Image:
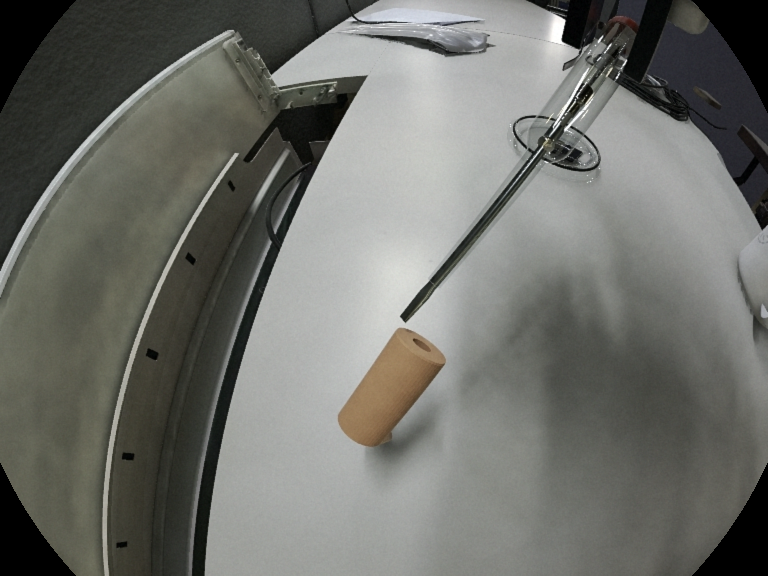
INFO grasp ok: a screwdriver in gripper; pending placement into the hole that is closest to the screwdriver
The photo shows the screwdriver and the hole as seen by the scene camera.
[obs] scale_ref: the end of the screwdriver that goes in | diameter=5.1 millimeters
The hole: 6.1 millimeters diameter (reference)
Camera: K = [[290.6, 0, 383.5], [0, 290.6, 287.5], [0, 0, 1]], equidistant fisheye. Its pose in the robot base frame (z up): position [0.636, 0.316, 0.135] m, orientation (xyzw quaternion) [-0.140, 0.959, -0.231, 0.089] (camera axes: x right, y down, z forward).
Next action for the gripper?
Swing the screwdriver's rear end 7 deg left and 2 deg away from the camera, pivoting on its leading end. Shift the screwdriver 8.5 mm right and 1.8 mm toward the camera. Then push it straight in.
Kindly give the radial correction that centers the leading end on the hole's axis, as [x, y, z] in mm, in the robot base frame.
[-8.0, 3.4, -0.2]
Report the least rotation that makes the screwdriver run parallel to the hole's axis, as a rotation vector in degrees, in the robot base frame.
[2, 3, 6]
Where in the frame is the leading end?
[402, 319]
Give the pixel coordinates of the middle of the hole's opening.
[421, 345]
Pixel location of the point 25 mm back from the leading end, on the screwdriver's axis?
[460, 251]
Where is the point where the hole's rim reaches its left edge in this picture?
[412, 338]
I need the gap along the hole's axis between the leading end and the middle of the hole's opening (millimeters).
2.5
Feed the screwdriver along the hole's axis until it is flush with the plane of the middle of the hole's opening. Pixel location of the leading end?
[398, 326]
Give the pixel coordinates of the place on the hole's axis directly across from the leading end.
[426, 338]
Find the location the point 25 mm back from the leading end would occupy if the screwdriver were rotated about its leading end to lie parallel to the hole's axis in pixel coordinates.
[451, 244]
